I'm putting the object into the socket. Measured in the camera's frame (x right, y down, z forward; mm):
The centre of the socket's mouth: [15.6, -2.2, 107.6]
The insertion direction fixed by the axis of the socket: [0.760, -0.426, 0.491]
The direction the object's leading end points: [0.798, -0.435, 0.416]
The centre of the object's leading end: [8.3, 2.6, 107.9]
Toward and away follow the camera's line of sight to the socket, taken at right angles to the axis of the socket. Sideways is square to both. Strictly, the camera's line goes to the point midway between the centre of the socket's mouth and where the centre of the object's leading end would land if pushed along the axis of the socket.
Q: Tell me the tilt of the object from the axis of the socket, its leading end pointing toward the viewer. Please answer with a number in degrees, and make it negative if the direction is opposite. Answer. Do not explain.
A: 5
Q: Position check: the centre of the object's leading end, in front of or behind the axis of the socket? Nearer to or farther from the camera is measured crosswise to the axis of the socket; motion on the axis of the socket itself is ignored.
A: Behind
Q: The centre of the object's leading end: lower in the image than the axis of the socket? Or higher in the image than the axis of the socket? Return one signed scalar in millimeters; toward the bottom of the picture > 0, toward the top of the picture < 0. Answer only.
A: 0.3
